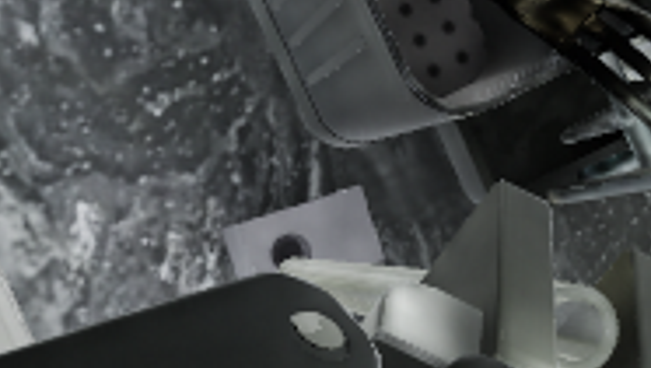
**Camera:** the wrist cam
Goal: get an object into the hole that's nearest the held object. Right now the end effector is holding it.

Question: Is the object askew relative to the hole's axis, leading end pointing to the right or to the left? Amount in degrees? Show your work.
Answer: Leading end at (295, 276)
50 mm back along its center line: (327, 282)
If it were straight, that would be at (337, 273)
The difference has a component of 9.9 px to the left
At about 4.3 px/mm, that's 9.9 / 4.3 = 2.3 mm
Its back end leans asin(2.3 / 50) = 3° that way, so its leading end points to the right
Answer: right, 3°
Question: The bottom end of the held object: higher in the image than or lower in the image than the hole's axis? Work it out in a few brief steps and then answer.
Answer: Leading end at (295, 276), hole at (291, 253)
Gap along the axis ≈ 11.3 mm
Pushed straight in, it lands at (287, 276)
Its miss has a component of 23.2 px toward the bottom of the picture
Scale that way ≈ 3.67 px/mm
Offset = 23.2 / 3.67 = 6.3 mm
Answer: lower
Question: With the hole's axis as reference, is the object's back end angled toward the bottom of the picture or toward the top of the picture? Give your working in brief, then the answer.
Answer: Leading end at (295, 276)
50 mm back along its center line: (327, 282)
If it were straight, that would be at (337, 273)
The difference has a component of 8.7 px toward the bottom of the picture
At about 4.42 px/mm, that's 8.7 / 4.42 = 2.0 mm
Its back end leans asin(2.0 / 50) = 2° that way, so its leading end points toward the top of the picture
Answer: down
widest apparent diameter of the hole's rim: 42 px
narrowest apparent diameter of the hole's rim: 40 px
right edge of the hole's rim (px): (311, 253)
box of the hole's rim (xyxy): [270, 233, 311, 274]
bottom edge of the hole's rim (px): (291, 274)
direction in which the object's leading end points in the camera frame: [-0.24, 0.04, 0.97]
